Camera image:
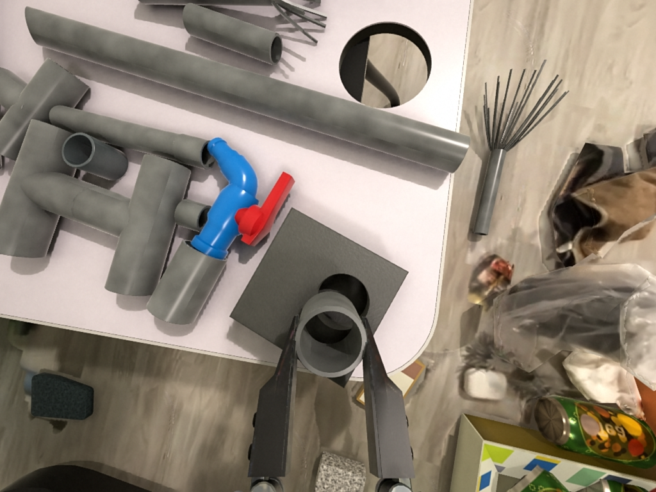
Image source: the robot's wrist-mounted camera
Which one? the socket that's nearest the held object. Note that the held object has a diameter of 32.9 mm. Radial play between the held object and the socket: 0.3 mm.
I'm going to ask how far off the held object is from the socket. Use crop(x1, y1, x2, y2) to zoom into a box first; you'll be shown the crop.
crop(230, 260, 380, 410)
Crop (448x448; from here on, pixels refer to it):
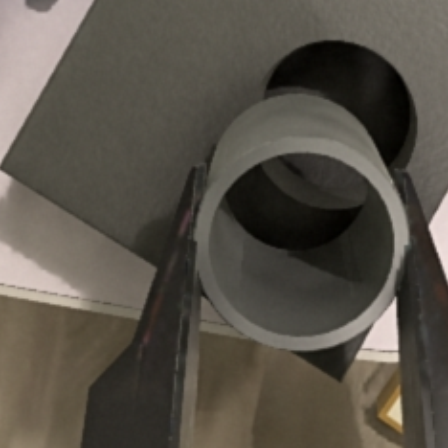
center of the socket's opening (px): (333, 124)
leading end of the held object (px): (295, 178)
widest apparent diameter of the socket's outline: 170 px
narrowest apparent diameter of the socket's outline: 165 px
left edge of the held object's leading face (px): (210, 179)
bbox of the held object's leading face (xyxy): [210, 93, 380, 262]
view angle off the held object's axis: 17°
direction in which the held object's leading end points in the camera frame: [-0.02, -0.02, 1.00]

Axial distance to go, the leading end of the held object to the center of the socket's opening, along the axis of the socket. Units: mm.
Hard to tell from nearly end-on: probably 0 to 12 mm. A side view would settle it.
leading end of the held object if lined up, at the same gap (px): (332, 128)
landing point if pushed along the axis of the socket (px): (298, 172)

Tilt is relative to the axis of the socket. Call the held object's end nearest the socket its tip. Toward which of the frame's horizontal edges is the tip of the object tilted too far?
Toward the top edge

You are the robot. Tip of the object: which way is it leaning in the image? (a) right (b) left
b

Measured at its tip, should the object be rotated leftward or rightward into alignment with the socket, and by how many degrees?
Rightward, 6°

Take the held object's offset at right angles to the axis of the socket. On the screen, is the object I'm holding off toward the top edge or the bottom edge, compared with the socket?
bottom
